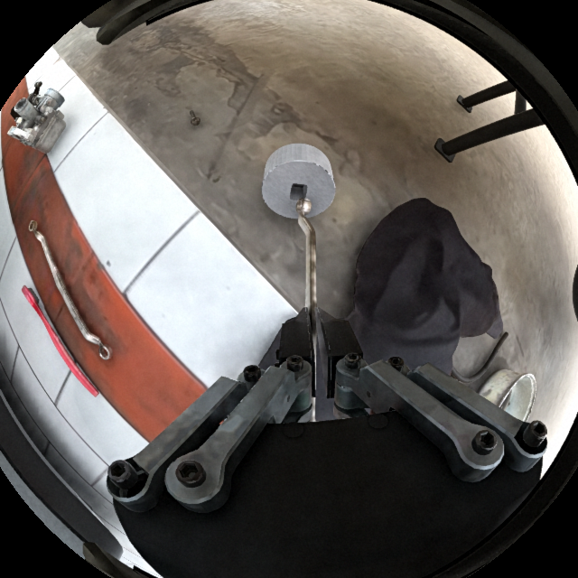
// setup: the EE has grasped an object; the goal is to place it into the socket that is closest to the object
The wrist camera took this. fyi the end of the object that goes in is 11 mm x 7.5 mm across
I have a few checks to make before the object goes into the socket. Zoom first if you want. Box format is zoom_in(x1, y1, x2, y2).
zoom_in(250, 160, 350, 260)
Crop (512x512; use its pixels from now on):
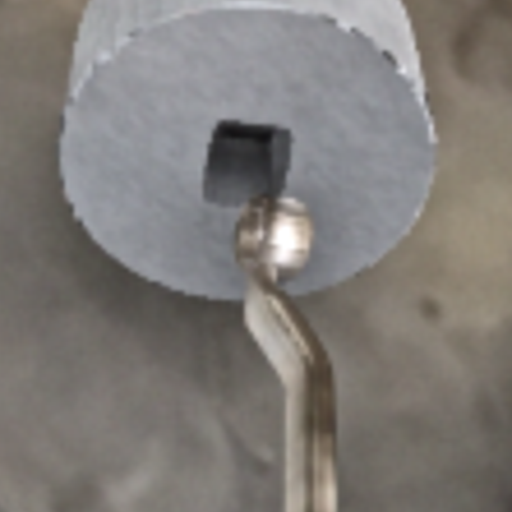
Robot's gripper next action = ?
Swing the object's rear end 16° towards the camera, pivoting on its leading end. Roll it 16° counterclockwise, as seen from its rear end. Shift the object 2.9 mm left. Then guide it straight in.
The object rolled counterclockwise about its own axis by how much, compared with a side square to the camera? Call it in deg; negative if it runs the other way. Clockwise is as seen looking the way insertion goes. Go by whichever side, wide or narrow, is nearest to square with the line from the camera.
-27
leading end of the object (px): [269, 202]
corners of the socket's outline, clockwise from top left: [213, 118], [297, 129], [278, 212], [198, 203]
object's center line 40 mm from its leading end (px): [275, 472]
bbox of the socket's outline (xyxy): [198, 118, 297, 212]
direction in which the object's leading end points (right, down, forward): [0.01, -0.97, 0.25]
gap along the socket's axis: 8.7 mm
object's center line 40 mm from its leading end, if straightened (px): [276, 421]
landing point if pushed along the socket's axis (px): [267, 165]
